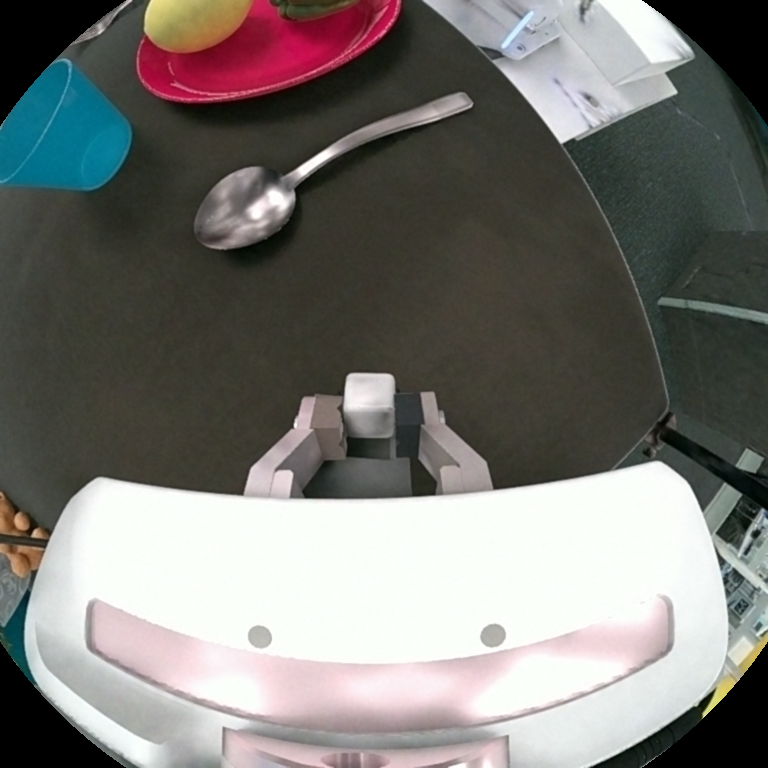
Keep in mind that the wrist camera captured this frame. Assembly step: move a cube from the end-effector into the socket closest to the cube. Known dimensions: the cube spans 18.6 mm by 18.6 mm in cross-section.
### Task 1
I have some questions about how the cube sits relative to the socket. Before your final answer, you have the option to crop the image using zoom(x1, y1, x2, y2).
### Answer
zoom(310, 360, 430, 480)
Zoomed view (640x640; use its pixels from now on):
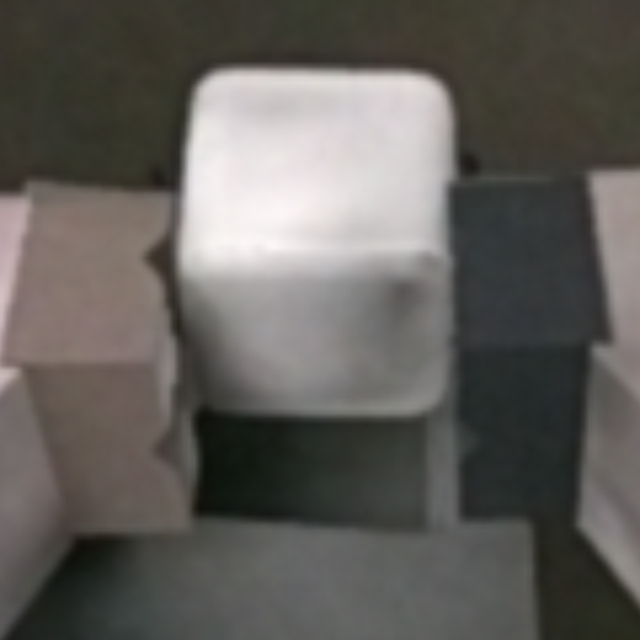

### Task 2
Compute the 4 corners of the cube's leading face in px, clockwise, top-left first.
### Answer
(208, 231), (433, 235), (441, 425), (194, 421)

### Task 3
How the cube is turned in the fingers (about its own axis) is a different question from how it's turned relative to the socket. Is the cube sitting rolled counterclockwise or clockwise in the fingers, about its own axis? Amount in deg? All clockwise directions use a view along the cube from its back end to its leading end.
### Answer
Clockwise, 0.4°

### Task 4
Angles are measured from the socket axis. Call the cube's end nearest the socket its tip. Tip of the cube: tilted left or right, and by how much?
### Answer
Right by 8.3°

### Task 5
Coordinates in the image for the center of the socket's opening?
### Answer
(305, 394)

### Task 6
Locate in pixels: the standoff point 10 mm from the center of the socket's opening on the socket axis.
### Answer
(323, 320)

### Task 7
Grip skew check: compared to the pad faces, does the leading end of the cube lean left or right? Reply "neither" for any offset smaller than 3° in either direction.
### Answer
Left

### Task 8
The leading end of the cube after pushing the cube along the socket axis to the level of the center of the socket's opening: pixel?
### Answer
(306, 378)

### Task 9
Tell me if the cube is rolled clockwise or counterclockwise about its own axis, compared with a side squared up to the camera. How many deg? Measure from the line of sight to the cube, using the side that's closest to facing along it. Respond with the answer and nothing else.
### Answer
Clockwise, 0.6°

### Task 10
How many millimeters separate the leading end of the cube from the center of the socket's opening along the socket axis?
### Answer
7.3 mm

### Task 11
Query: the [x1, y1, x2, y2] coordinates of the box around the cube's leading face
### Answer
[194, 231, 441, 425]

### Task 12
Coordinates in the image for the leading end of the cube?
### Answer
(319, 324)

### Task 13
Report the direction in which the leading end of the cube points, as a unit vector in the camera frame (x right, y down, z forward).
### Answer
[-0.04, 0.71, 0.71]

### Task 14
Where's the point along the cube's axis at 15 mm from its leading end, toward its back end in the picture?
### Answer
(320, 189)

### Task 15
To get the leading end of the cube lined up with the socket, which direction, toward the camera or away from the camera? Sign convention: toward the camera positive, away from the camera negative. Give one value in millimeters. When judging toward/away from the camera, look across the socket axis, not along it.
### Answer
1.6

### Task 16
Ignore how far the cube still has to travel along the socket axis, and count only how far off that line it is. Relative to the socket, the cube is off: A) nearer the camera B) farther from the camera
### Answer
B

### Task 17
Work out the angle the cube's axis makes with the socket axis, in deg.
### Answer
8.3°
